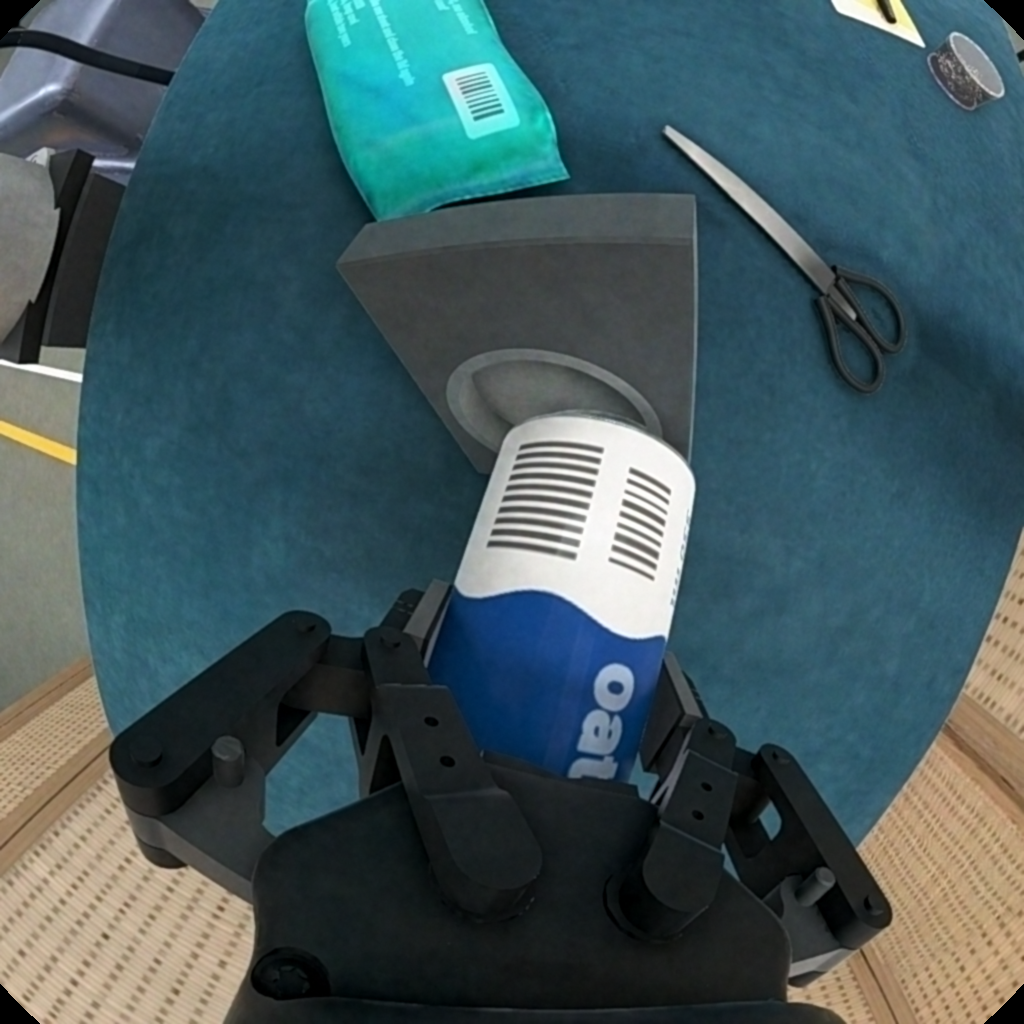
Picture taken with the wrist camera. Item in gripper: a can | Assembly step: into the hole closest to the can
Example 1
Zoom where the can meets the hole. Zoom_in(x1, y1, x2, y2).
zoom_in(240, 240, 870, 870)
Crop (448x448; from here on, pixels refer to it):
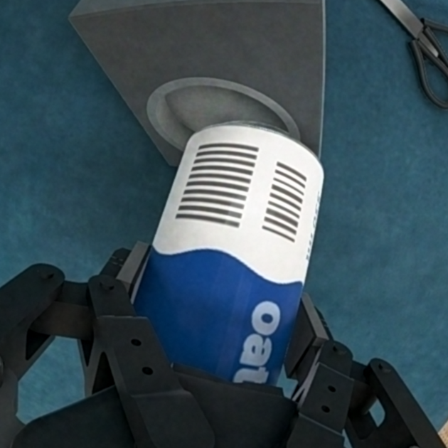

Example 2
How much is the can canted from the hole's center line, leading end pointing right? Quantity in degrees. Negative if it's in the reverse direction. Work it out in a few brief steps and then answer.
Leading end at [257, 151]
50 mm back along its center line: [231, 252]
If it were straight, that would be at [232, 253]
The difference has a component of 1.4 px left
At about 2.35 px/mm, that's 1.4 / 2.35 = 0.6 mm
Its back end leans asin(0.6 / 50) = 1° that way, so its leading end points right
Answer: 1

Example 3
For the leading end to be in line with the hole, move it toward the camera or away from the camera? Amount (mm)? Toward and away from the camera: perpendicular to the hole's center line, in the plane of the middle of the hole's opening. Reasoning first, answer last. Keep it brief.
Leading end at [257, 151], hole at [221, 131]
Gap along the axis ≈ 5.0 mm
Pushed straight in, it lands at [259, 143]
Its miss has a component of 1.8 px away from the camera
Scale that way ≈ 1.07 px/mm
Offset = 1.8 / 1.07 = 1.7 mm
Answer: 1.7 mm toward
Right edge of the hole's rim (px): [288, 149]
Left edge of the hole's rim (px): [156, 115]
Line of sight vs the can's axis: 60°
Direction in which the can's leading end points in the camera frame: [0.29, -0.89, 0.34]
